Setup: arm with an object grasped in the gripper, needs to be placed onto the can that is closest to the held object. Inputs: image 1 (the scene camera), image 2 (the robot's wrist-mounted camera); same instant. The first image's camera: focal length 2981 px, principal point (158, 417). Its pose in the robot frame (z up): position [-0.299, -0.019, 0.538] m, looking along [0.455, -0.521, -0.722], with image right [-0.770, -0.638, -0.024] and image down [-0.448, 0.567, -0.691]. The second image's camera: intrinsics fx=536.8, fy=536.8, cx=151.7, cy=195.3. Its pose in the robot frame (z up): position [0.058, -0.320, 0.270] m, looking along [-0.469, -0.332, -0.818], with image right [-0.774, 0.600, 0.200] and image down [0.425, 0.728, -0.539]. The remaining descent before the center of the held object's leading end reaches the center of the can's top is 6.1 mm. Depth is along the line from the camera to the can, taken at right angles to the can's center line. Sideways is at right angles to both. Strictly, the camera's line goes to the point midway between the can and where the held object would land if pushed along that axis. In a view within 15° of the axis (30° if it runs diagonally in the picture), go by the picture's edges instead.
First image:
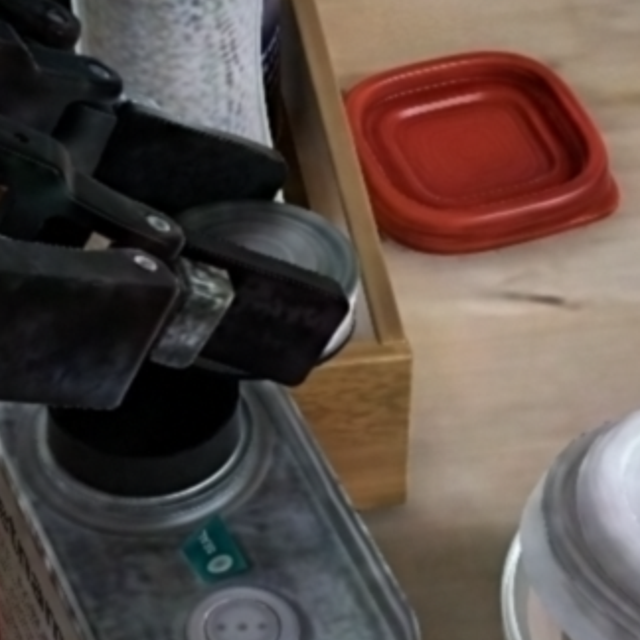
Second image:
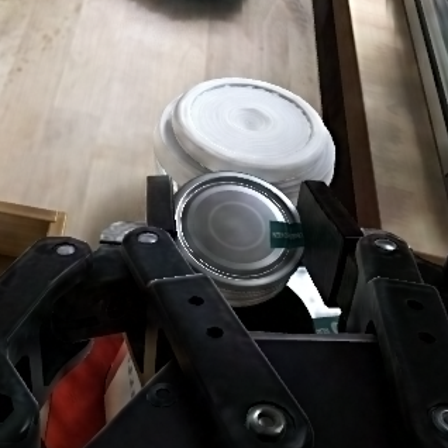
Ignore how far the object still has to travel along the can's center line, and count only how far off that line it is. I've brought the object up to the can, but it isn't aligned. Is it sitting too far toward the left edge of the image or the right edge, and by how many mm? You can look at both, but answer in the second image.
The left edge, 23.1 mm
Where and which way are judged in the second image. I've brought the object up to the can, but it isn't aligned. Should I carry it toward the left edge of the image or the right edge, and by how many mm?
The right edge, 23.1 mm
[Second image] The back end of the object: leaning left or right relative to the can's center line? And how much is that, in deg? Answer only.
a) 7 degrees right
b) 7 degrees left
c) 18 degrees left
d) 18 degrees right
b
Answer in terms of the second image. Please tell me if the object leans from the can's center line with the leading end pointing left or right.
Right
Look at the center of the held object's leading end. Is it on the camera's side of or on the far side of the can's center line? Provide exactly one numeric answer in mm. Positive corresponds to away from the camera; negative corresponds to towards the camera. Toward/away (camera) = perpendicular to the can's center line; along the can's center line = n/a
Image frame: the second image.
11.3
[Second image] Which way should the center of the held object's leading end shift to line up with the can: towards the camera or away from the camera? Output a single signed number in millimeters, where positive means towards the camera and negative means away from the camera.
11.3
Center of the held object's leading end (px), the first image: (247, 312)
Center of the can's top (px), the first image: (142, 390)
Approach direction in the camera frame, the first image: [0.02, 0.69, 0.72]
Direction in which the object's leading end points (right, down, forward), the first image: [-0.01, 0.77, 0.64]
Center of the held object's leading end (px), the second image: (227, 247)
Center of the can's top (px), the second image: (258, 327)
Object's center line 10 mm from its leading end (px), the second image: (234, 230)
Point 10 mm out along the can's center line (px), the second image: (271, 315)
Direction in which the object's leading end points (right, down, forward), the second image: [-0.10, 0.60, 0.80]
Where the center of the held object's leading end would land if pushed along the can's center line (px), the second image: (221, 255)
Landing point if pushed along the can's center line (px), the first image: (247, 334)
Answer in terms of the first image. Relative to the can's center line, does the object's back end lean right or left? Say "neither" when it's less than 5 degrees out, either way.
neither
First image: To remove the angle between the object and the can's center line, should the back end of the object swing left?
Yes
